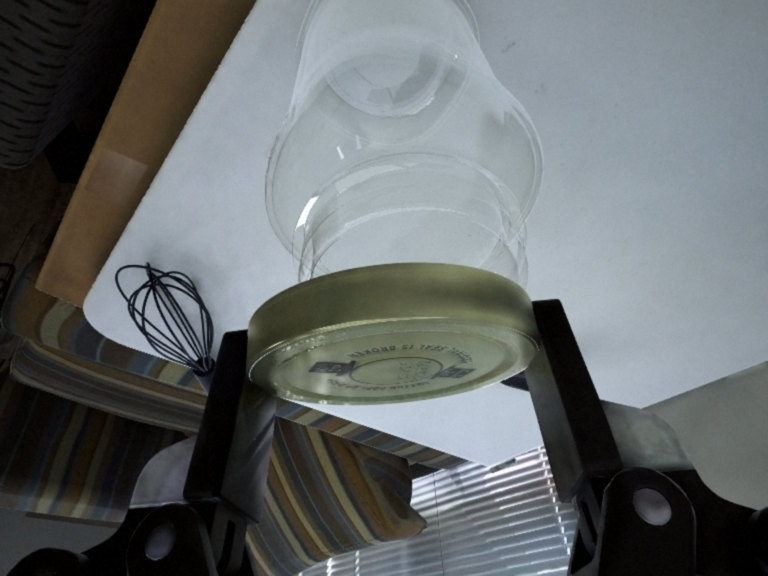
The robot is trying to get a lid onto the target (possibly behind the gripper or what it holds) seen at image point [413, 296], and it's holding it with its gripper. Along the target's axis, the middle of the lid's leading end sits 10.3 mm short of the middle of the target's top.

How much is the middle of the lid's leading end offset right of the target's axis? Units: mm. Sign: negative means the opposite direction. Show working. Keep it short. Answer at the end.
Leading end at (390,330), target at (413,296)
Gap along the axis ≈ 10.3 mm
Pushed straight on, it lands at (388,298)
Its miss has a component of 24.8 px left
Scale that way ≈ 3.89 px/mm
Offset = 24.8 / 3.89 = 6.4 mm
So: -6.4
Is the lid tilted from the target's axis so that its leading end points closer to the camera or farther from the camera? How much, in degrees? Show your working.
If it were straight, the lid would be seen about 54° from end-on
It's seen about 69° from end-on
Its back end leans 69 - 54 = 15° farther from the camera, so its leading end points closer to the camera
So: 15 deg closer
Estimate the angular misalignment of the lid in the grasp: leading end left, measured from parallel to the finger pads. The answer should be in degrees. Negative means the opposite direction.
1
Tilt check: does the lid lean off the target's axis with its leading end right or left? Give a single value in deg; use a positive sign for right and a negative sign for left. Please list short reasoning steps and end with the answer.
Leading end at (390,330)
10 mm back along its center line: (394,371)
If it were straight, that would be at (393,366)
The difference has a component of 0.7 px right
At about 4.38 px/mm, that's 0.7 / 4.38 = 0.2 mm
Its back end leans asin(0.2 / 10) = 1° that way, so its leading end points left
So: -1
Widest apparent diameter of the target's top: 233 px
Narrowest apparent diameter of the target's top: 153 px
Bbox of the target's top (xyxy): [297, 204, 529, 359]
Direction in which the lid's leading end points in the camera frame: [-0.08, -0.89, 0.45]
